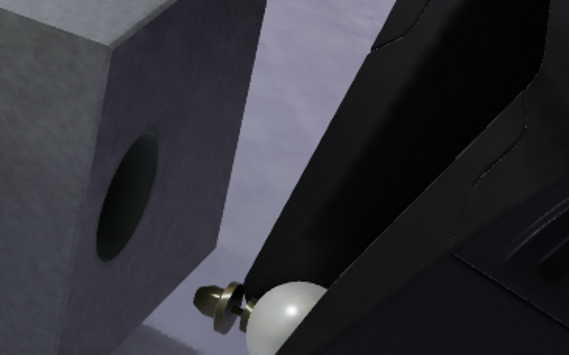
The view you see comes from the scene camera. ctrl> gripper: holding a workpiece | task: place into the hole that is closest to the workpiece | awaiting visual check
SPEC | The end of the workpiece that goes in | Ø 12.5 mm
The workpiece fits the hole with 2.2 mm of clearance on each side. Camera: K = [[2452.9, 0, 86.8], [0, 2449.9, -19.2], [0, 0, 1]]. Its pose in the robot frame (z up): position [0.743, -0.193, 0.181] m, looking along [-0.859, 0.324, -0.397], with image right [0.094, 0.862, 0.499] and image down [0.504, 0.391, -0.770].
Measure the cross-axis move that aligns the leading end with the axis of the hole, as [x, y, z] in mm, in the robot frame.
[-0.8, -3.4, 9.0]
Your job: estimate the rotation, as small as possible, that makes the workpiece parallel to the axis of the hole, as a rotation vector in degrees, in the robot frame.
[0, 0, 0]
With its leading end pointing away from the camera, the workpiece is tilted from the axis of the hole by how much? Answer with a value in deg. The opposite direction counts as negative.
+1
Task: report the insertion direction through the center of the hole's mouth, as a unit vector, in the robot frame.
[-0.53, -0.77, -0.34]
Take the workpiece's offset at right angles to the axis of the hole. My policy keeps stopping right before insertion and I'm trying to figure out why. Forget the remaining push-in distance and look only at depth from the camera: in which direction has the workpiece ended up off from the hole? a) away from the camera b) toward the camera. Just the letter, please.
a
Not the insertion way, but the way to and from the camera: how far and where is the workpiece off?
5.0 mm too far from the camera
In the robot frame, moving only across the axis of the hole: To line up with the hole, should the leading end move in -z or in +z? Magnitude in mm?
+z, 9.0 mm
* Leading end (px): [195, 295]
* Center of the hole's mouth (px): [127, 197]
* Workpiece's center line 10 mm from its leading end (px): [269, 323]
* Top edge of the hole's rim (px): [152, 132]
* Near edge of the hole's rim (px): [108, 188]
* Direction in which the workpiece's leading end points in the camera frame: [-0.89, -0.30, 0.35]
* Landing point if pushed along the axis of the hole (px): [115, 264]
